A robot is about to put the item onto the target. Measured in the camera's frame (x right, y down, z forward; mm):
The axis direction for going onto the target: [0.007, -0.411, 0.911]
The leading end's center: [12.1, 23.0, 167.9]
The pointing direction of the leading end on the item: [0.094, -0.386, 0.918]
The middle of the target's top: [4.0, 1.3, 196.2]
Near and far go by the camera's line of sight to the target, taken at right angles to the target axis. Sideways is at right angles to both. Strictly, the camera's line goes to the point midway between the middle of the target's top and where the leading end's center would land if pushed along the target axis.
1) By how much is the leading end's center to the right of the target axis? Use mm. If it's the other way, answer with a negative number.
7.7

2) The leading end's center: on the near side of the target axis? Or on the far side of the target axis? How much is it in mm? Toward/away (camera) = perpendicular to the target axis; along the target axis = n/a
8.8 mm to the far side

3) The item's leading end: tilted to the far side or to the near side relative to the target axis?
Far side

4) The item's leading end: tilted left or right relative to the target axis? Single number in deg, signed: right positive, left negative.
4.9
